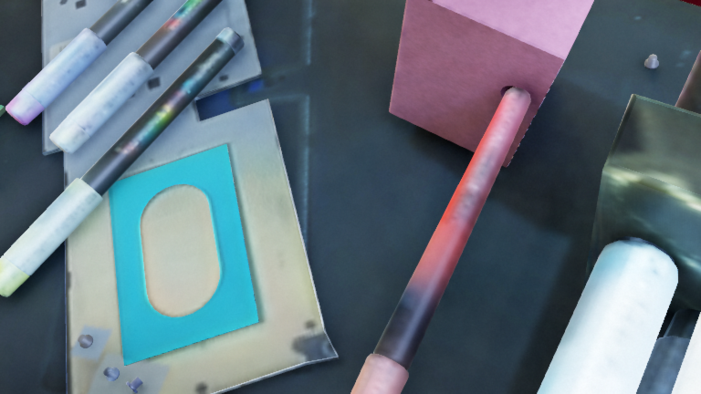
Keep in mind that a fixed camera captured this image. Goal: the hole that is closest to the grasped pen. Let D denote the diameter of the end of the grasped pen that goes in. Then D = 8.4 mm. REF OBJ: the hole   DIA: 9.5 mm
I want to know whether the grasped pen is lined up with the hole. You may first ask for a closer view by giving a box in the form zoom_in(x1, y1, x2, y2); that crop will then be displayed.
zoom_in(450, 20, 580, 150)
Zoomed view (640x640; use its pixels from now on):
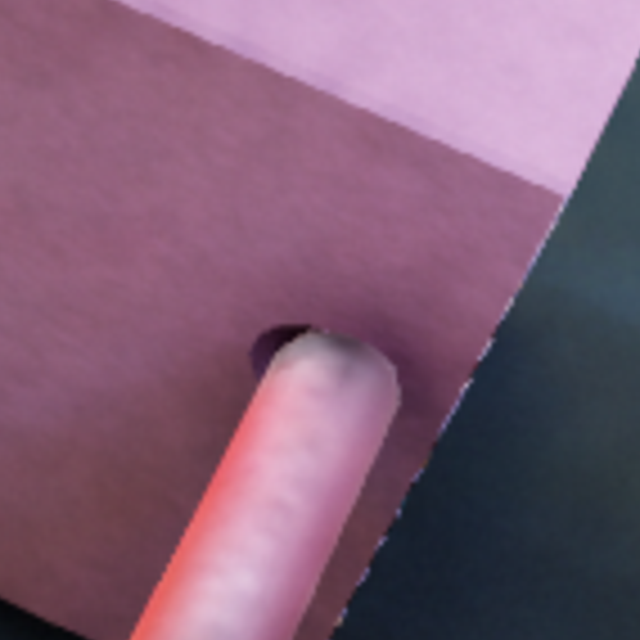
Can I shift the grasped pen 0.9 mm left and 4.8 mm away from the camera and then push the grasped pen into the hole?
Yes. It's already straight, so go ahead.
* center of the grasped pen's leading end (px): (346, 360)
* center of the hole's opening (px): (321, 376)
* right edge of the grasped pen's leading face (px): (405, 387)
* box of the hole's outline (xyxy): [249, 325, 395, 426]
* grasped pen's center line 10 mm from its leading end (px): (284, 489)
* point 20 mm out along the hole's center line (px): (193, 631)
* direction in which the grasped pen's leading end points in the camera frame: [0.45, -0.81, 0.37]
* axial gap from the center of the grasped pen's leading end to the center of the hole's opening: 1.5 mm
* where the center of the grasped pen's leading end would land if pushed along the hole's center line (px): (356, 341)
